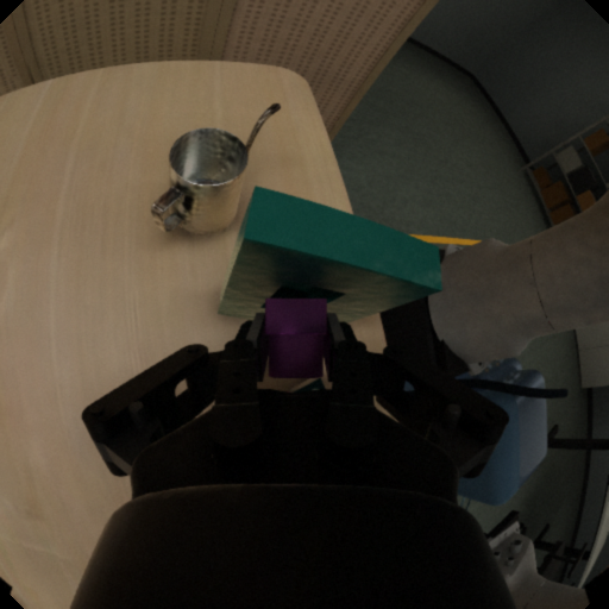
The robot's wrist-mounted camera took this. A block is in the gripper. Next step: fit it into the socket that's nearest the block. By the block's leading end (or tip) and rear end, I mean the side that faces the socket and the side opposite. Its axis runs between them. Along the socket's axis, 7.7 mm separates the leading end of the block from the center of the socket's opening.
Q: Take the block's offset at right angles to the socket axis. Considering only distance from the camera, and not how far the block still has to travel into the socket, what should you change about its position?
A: Move it farther from the camera
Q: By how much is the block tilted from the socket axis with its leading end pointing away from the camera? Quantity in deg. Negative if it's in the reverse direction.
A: -5
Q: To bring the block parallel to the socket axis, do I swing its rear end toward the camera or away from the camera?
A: toward
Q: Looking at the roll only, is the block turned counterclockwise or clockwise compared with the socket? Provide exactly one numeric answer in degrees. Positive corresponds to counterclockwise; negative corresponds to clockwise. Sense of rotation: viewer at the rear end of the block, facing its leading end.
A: 19
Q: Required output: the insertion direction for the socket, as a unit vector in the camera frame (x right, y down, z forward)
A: [0.09, -0.96, 0.26]
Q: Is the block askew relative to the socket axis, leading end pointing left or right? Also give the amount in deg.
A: 6° left
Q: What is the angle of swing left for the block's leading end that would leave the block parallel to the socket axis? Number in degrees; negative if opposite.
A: -6
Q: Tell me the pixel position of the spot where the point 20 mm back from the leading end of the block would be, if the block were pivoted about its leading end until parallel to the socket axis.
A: [292, 341]
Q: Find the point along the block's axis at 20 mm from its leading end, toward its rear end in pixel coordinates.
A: [296, 341]
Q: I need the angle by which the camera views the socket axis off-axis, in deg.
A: 74
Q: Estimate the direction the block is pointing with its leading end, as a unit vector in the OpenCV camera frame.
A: [0.00, -0.99, 0.17]
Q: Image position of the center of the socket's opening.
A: [297, 301]
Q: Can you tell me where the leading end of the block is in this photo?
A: [296, 308]
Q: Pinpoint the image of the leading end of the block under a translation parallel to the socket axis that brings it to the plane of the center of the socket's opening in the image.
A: [297, 296]
